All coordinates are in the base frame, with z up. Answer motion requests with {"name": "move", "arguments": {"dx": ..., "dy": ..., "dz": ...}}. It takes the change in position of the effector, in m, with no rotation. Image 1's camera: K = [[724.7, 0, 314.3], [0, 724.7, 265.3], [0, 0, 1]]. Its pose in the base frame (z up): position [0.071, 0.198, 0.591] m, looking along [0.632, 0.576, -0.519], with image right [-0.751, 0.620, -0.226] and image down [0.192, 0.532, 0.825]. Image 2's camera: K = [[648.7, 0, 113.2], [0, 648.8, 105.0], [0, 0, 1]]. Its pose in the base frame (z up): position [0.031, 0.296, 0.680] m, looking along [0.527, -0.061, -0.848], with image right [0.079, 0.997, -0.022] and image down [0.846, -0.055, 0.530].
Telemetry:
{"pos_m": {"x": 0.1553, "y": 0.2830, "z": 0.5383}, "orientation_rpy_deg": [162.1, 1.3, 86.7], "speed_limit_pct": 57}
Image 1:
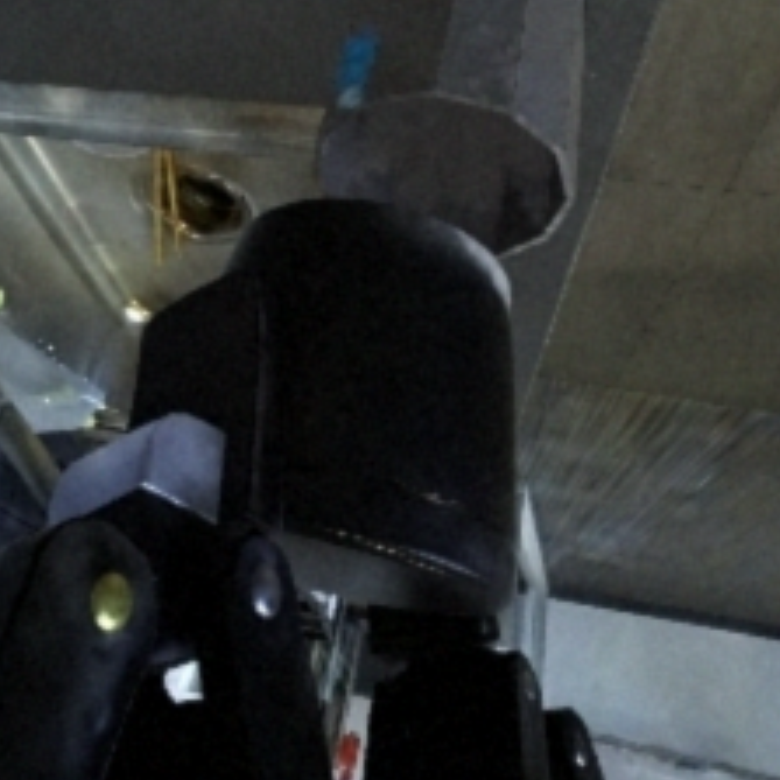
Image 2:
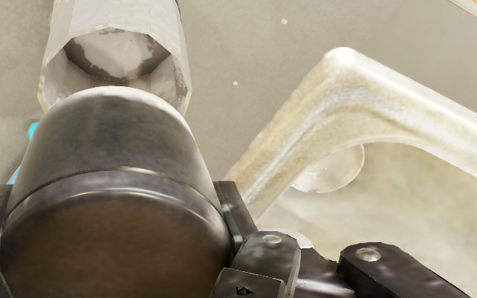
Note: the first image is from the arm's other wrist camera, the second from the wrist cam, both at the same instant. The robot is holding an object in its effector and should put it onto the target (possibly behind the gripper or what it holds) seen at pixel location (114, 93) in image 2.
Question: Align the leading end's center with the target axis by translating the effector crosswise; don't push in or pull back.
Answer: {"name": "move", "arguments": {"dx": -0.0109, "dy": 0.0010, "dz": 0.0000}}
